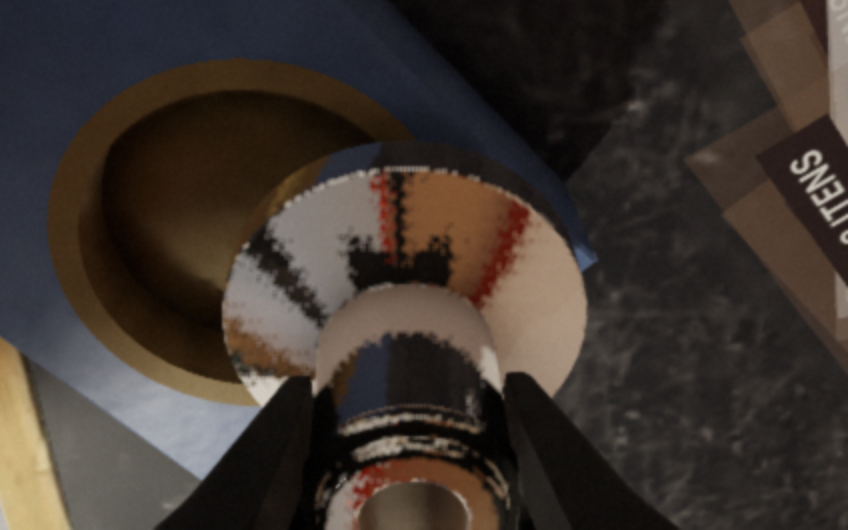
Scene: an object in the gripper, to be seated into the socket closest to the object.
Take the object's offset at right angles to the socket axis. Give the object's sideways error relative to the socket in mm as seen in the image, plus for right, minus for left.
+26 mm

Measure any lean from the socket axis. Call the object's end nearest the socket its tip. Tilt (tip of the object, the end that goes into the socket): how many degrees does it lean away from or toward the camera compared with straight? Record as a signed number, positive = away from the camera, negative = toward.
-2°

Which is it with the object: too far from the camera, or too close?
Too close to the camera, 5 mm.
